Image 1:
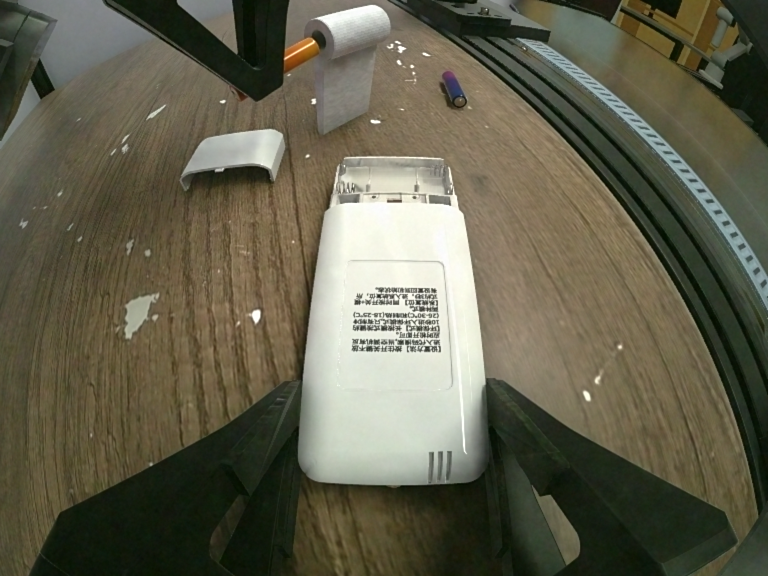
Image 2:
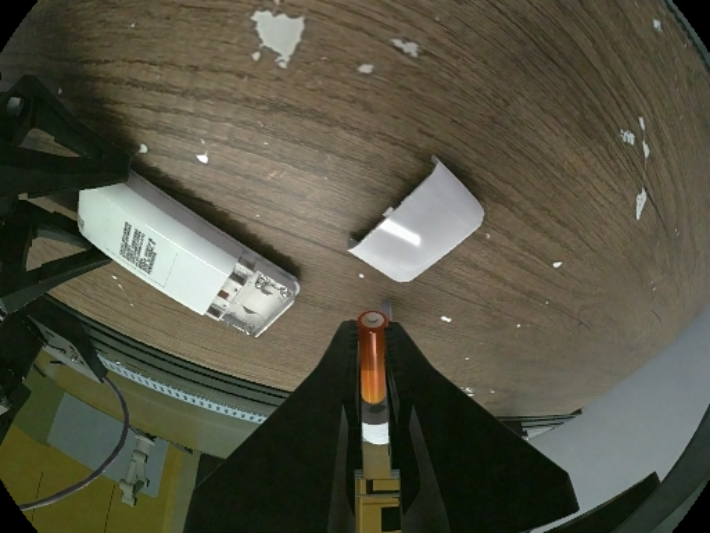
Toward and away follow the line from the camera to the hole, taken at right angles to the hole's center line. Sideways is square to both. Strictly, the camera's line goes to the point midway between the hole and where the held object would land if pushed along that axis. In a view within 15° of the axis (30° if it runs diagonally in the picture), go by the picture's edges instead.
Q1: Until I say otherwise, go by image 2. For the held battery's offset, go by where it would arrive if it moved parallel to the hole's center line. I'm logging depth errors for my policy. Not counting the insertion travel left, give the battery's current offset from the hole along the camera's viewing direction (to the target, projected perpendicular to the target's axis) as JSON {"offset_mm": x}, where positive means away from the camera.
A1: {"offset_mm": 2}
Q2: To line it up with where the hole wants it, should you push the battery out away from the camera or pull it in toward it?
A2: Pull in
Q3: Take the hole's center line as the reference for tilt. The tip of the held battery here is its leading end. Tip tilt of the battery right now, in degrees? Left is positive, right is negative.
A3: +6°
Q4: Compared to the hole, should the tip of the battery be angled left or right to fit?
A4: Right.
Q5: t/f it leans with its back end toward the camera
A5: false
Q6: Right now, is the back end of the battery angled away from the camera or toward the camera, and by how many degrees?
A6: Away from the camera, 10 degrees
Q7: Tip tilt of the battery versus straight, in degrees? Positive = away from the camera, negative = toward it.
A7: -10°
